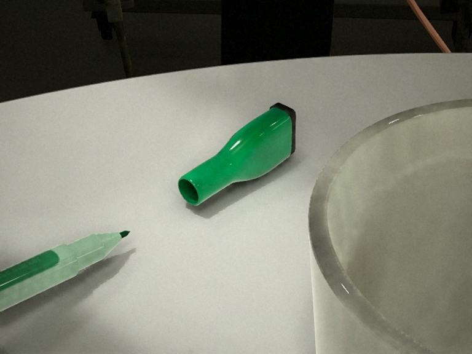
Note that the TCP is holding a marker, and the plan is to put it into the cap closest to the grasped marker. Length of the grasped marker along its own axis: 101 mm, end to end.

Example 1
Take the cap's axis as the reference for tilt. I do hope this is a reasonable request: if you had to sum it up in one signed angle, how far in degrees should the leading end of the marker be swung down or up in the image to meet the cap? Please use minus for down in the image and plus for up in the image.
+7°

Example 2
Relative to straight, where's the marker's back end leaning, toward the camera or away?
It's leaning toward the camera.

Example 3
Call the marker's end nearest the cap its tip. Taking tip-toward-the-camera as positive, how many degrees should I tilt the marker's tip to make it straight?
9 degrees

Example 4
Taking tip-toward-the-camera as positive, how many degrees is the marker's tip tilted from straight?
-9 degrees
